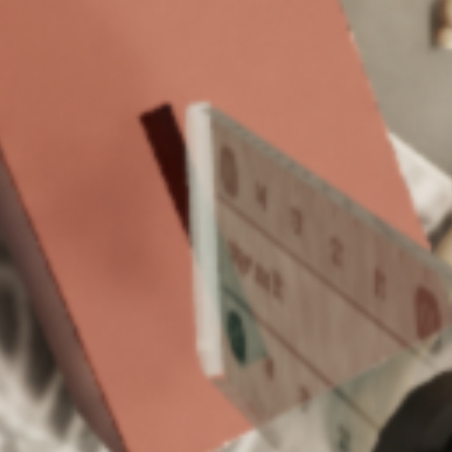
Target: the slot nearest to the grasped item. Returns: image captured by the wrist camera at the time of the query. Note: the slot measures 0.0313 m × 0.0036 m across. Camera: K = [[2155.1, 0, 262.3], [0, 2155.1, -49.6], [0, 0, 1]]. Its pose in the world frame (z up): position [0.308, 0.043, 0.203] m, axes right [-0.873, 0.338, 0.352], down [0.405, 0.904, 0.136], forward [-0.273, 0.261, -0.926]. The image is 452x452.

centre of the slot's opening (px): (204, 237)
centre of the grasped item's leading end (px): (199, 233)
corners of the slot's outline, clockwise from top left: (138, 116), (169, 101), (268, 354), (239, 369)
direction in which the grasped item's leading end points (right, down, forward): [-0.33, -0.14, 0.93]
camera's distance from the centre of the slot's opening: 23.4 cm
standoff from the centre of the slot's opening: 2.7 mm
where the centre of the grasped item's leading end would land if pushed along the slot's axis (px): (191, 227)
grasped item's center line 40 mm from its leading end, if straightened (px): (345, 349)

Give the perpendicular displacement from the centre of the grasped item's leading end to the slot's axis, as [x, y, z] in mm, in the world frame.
[-1.0, 1.8, 0.0]

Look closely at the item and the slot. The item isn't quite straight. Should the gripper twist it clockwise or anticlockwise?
anticlockwise

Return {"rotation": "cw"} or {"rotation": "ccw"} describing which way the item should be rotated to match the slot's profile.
{"rotation": "ccw"}

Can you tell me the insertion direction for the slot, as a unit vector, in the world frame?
[0.00, 0.00, -1.00]

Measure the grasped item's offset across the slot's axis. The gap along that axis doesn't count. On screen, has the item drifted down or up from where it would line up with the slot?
Up

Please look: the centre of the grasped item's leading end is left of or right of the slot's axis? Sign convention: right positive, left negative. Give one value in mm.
-1.6

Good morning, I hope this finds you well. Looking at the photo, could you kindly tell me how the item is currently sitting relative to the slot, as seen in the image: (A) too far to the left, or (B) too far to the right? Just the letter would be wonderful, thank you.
A
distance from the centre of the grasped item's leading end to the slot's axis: 2.0 mm
